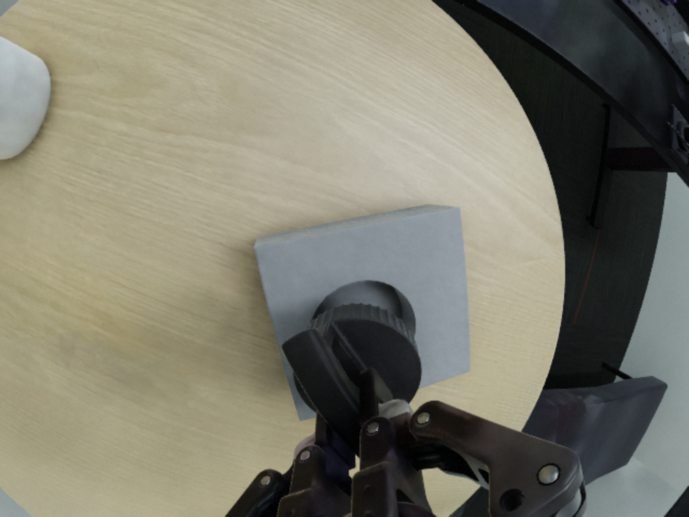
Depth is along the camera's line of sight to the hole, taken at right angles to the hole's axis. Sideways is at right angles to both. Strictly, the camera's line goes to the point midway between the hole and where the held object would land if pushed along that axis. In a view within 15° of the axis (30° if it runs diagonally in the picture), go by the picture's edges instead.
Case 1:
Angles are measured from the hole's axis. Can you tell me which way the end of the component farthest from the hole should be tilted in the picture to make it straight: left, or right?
Right
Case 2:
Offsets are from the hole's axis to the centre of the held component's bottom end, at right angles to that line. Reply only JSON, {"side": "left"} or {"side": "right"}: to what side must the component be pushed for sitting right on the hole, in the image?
{"side": "right"}
